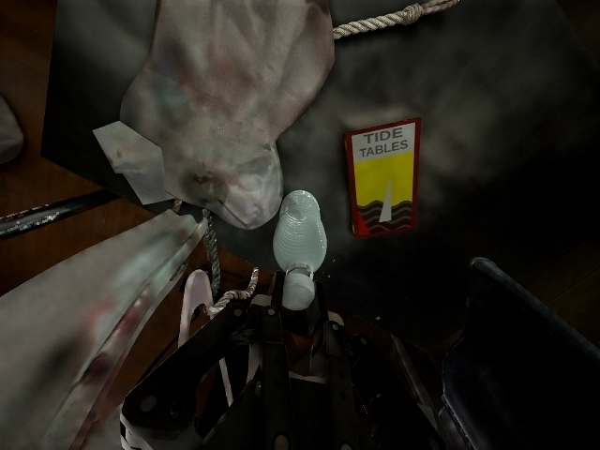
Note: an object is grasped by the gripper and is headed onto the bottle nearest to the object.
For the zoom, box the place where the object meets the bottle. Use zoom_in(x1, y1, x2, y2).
zoom_in(240, 240, 340, 340)
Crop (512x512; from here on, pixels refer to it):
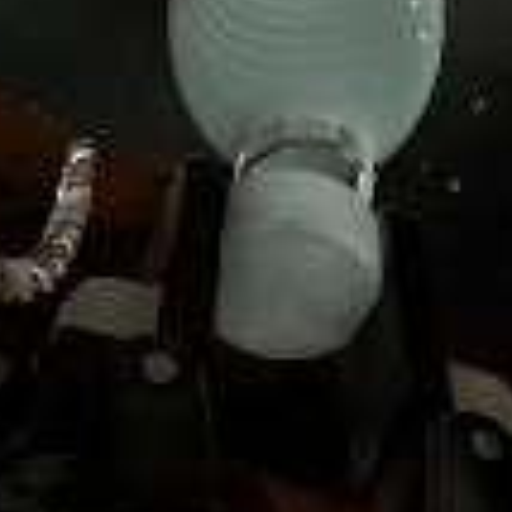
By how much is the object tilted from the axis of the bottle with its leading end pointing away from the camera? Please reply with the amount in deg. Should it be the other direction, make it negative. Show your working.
If it were straight, the object would be seen about 42° from end-on
It's seen about 43° from end-on
Its tail end leans 43 - 42 = 1° further from the camera, so its leading end points nearer to the camera
Final answer: -1
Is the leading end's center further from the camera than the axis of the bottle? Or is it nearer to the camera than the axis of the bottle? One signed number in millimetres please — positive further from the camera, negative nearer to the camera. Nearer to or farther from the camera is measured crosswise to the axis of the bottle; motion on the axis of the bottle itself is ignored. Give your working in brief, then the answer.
Leading end at x=288, y=240, bottle at x=305, y=194
Gap along the axis ≈ 11.6 mm
Pushed straight on, it lands at x=288, y=193
Its miss has a component of 1.0 px nearer to the camera
Scale that way ≈ 4.61 px/mm
Offset = 1.0 / 4.61 = 0.2 mm
Final answer: -0.2
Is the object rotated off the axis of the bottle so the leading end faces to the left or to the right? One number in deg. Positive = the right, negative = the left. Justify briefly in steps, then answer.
Leading end at x=288, y=240
10 mm back along its center line: x=288, y=286
If it were straight, that would be at x=288, y=285
The difference has a component of 0.2 px to the right
At about 6.49 px/mm, that's 0.2 / 6.49 = 0.0 mm
Its tail end leans asin(0.0 / 10) = 0° that way
Final answer: 0
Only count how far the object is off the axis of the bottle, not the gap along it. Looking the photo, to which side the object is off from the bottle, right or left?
Left
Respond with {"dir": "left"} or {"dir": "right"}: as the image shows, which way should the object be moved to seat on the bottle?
{"dir": "right"}
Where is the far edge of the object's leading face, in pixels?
x=288, y=307
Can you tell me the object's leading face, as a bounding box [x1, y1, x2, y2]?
[197, 168, 378, 306]
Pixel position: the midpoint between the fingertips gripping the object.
x=287, y=230
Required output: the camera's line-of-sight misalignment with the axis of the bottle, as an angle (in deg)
40°
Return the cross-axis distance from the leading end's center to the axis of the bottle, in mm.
2.9 mm
